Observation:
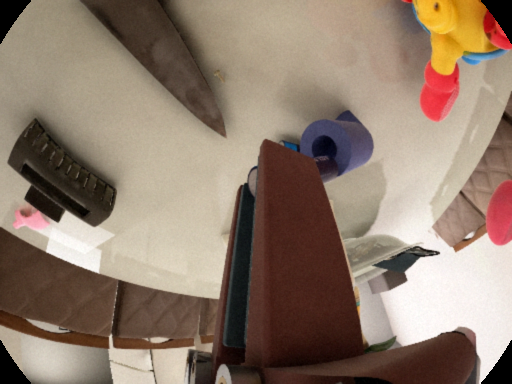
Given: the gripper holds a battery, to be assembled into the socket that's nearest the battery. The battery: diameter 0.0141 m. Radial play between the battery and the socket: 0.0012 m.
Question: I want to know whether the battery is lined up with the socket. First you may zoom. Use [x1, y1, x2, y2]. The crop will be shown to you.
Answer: [300, 120, 400, 220]
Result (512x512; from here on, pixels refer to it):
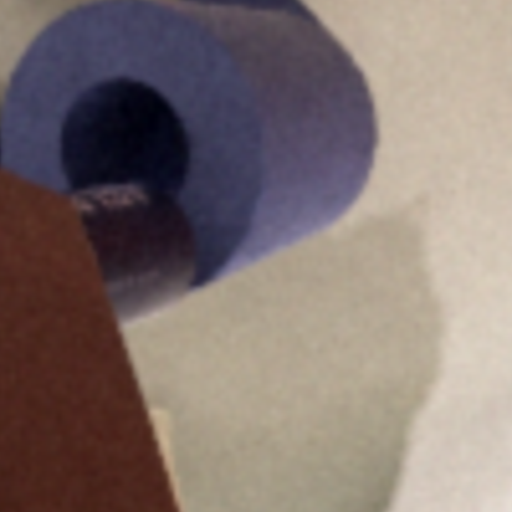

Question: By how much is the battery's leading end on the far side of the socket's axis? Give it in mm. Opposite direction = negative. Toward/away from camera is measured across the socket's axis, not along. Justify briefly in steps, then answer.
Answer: Leading end at [140, 250], socket at [122, 152]
Gap along the axis ≈ 7.3 mm
Pushed straight in, it lands at [170, 239]
Its miss has a component of 22.9 px toward the camera
Scale that way ≈ 7.82 px/mm
Offset = 22.9 / 7.82 = 2.9 mm
Final answer: -2.9

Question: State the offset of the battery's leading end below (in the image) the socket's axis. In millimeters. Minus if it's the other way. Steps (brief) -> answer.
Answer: Leading end at [140, 250], socket at [122, 152]
Gap along the axis ≈ 7.3 mm
Pushed straight in, it lands at [170, 239]
Its miss has a component of 96.9 px down in the image
Scale that way ≈ 9.08 px/mm
Offset = 96.9 / 9.08 = 10.7 mm
Final answer: 10.7

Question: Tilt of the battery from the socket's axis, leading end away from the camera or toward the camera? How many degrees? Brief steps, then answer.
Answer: If it were straight, the battery would be seen about 29° from end-on
It's seen about 31° from end-on
Its rear end leans 31 - 29 = 2° away from the camera, so its leading end points toward the camera
Final answer: 2° toward
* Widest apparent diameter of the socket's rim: 148 px
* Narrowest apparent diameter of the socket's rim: 127 px
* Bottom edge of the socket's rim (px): [142, 224]
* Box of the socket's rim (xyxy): [60, 78, 189, 224]
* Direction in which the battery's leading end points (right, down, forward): [0.76, -0.20, 0.62]
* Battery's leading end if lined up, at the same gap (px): [90, 158]
